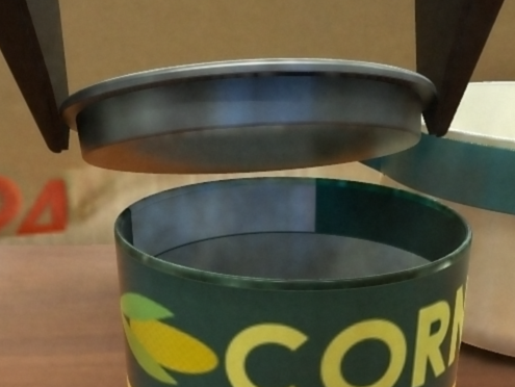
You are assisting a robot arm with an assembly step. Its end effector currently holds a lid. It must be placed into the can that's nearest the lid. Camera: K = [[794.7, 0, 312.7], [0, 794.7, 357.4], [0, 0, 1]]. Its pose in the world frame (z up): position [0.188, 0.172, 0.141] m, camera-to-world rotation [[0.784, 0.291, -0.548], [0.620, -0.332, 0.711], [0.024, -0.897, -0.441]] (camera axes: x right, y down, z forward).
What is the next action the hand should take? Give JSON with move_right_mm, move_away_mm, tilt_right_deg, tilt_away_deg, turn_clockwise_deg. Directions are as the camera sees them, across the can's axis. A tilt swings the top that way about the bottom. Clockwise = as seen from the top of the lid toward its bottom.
{"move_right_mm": 7.2, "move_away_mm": -5.2, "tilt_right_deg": 4, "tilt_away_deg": -19, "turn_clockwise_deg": 0}

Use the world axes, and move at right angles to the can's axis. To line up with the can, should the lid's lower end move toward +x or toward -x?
+x

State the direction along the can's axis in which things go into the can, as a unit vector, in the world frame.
[0.00, 0.00, -1.00]

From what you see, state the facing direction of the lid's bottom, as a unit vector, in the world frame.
[0.27, -0.20, -0.94]

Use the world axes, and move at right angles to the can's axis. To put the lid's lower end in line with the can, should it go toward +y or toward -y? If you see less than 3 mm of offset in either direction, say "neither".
neither
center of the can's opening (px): (294, 219)
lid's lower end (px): (254, 154)
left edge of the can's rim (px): (119, 217)
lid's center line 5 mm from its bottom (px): (252, 125)
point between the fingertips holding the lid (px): (248, 125)
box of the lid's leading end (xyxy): [83, 124, 421, 174]
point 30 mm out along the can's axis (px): (296, 40)
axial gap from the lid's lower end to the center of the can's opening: 10.4 mm
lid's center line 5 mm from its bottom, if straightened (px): (254, 125)
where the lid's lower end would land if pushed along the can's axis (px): (254, 210)
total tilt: 20°
